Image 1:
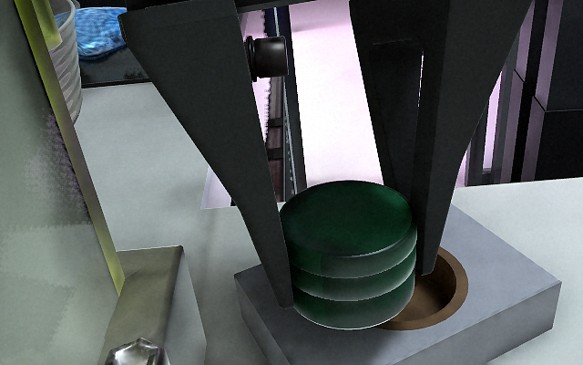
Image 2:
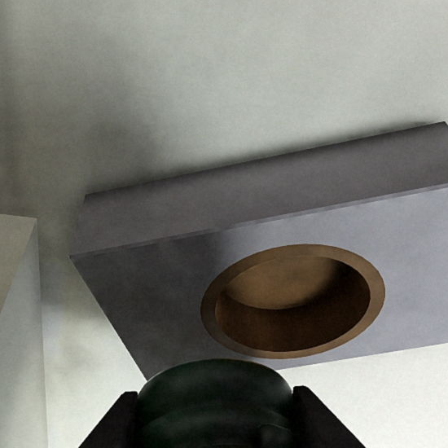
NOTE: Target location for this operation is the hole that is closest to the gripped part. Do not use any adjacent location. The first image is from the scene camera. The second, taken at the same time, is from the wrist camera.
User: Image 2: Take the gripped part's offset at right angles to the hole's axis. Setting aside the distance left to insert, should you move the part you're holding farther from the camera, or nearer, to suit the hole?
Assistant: Nearer
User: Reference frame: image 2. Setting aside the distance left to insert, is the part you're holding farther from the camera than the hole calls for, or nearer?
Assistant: Farther
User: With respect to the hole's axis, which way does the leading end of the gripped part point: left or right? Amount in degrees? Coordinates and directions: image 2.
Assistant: 0°
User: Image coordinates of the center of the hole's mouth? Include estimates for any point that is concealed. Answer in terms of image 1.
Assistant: (395, 278)
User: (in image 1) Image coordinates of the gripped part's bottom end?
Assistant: (348, 283)
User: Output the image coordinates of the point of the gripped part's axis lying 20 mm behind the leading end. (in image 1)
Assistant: (345, 222)
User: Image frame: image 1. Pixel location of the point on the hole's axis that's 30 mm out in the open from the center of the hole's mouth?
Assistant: (396, 196)
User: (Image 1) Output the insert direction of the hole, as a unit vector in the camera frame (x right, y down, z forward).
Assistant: [0.09, 0.85, 0.52]
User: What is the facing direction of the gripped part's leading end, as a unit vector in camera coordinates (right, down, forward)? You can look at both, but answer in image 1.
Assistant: [0.09, 0.85, 0.52]
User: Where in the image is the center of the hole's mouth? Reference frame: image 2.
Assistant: (292, 308)
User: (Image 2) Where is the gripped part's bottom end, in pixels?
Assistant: (214, 399)
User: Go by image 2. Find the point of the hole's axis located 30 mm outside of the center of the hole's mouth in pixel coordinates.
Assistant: (319, 445)
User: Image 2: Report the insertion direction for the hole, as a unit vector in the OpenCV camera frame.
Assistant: [-0.05, -0.63, 0.78]
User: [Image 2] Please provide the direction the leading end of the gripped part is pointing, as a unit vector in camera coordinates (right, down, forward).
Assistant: [-0.05, -0.62, 0.78]
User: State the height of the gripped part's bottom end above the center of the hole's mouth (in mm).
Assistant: 14.3 mm
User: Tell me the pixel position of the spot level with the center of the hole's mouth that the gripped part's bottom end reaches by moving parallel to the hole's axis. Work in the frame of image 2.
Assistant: (212, 342)
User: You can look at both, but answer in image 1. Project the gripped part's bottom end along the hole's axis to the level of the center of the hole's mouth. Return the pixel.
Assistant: (350, 321)
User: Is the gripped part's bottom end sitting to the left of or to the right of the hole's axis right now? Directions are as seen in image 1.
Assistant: Left
